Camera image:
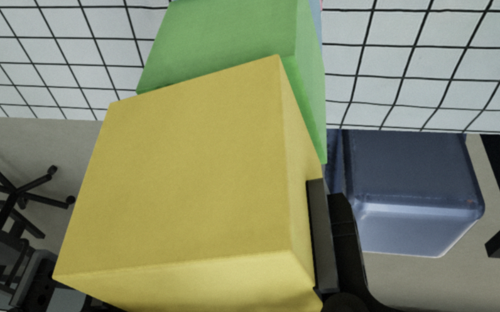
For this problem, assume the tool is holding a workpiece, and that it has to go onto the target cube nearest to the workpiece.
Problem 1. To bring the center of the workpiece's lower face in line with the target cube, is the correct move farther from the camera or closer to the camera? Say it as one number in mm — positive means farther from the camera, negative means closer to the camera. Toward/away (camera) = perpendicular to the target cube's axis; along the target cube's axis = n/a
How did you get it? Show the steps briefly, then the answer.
Leading end at [223, 135], target cube at [236, 131]
Gap along the axis ≈ 7.8 mm
Pushed straight on, it lands at [226, 122]
Its miss has a component of 7.2 px closer to the camera
Scale that way ≈ 1.37 px/mm
Offset = 7.2 / 1.37 = 5.3 mm
=> 5.3
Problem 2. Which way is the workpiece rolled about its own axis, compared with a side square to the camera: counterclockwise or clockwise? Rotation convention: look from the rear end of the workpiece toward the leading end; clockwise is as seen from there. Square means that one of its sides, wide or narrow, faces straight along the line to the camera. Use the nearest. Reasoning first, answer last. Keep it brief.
Across its leading end, its midline runs from [155, 151] to [303, 117]
Square to the camera, that would run from [143, 130] to [304, 140]
So it's rolled about 26° counterclockwise
=> Counterclockwise
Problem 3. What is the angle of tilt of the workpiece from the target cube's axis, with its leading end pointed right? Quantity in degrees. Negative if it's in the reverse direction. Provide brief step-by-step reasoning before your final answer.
Leading end at [223, 135]
50 mm back along its center line: [216, 242]
If it were straight, that would be at [205, 242]
The difference has a component of 11.6 px right
At about 2.76 px/mm, that's 11.6 / 2.76 = 4.2 mm
Its rear end leans asin(4.2 / 50) = 5° that way, so its leading end points left
=> -5
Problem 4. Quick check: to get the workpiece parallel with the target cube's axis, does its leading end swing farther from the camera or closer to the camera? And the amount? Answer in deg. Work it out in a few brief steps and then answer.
If it were straight, the workpiece would be seen about 52° from end-on
It's seen about 51° from end-on
Its rear end leans 52 - 51 = 1° closer to the camera, so its leading end points farther from the camera
=> Closer, 1°
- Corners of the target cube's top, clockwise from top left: [131, 92], [295, 57], [328, 165], [199, 178]
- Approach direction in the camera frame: [0.13, -0.79, 0.60]
